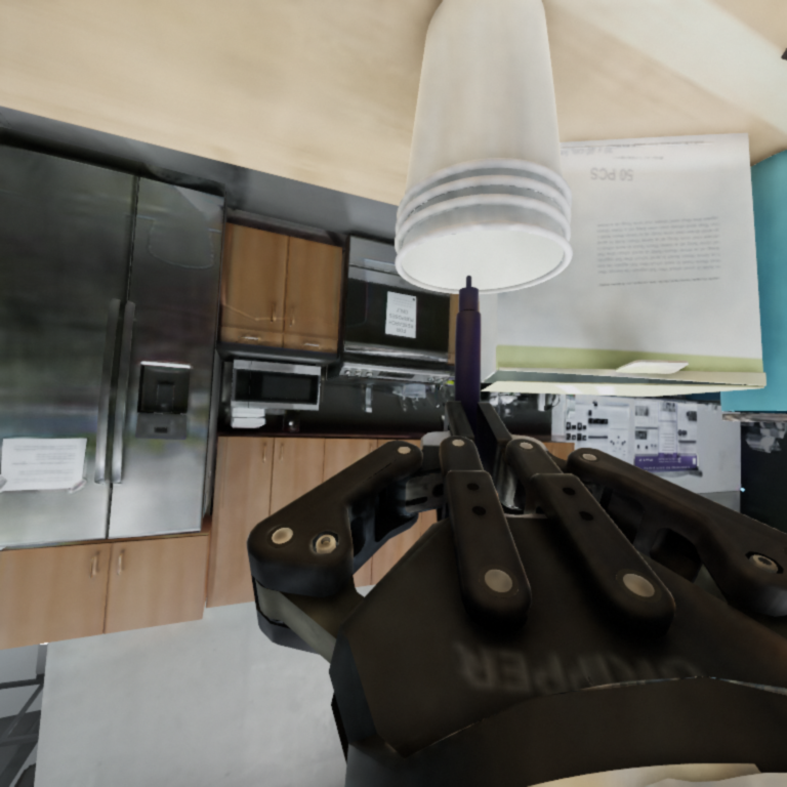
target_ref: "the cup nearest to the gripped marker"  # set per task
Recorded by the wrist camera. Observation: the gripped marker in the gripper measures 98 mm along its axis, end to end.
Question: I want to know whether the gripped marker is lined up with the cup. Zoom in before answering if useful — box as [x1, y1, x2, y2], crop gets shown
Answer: [320, 70, 660, 410]
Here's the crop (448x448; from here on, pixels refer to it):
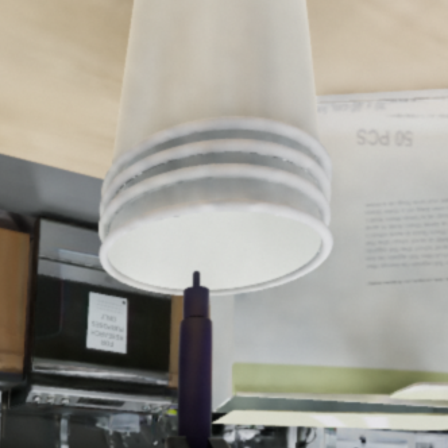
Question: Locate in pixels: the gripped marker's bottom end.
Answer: [196, 270]
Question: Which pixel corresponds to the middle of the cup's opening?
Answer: [209, 261]
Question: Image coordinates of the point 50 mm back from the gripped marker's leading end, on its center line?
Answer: [194, 408]
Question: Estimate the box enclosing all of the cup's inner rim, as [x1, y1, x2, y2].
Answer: [107, 209, 321, 294]
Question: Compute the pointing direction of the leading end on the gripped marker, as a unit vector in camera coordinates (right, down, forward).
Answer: [0.03, -0.99, 0.10]
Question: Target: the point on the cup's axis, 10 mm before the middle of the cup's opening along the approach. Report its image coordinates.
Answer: [209, 289]
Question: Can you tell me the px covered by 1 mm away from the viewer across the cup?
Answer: 1.1
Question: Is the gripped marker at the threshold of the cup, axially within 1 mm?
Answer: no
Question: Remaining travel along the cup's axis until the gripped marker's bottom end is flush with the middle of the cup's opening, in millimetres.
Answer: 3 mm
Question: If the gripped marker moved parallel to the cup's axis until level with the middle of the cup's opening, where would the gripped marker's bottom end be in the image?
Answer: [196, 261]
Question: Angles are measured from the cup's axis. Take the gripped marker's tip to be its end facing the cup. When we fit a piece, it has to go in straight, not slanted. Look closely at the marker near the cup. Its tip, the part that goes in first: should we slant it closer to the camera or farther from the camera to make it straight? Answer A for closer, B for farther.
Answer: A
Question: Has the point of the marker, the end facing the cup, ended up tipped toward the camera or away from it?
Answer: Away from it
